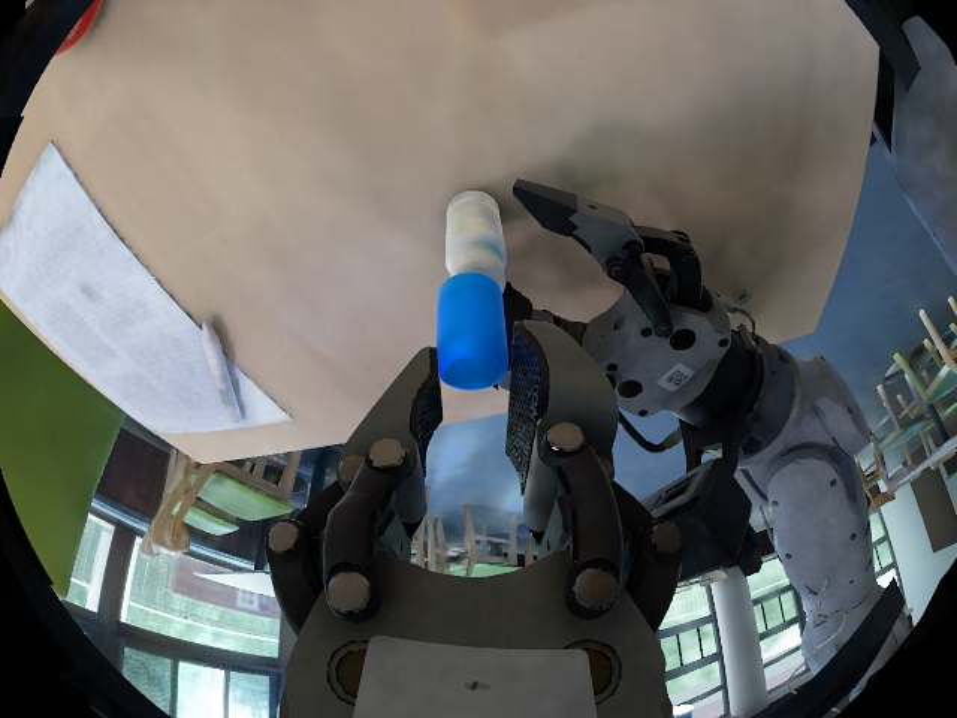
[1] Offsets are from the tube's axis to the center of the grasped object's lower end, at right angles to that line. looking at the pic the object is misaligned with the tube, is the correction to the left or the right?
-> to the right
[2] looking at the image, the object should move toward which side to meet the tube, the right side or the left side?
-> the right side
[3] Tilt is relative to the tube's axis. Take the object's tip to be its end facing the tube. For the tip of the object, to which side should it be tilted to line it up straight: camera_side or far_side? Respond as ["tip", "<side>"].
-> ["tip", "far_side"]
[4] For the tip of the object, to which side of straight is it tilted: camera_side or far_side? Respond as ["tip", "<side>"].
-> ["tip", "camera_side"]
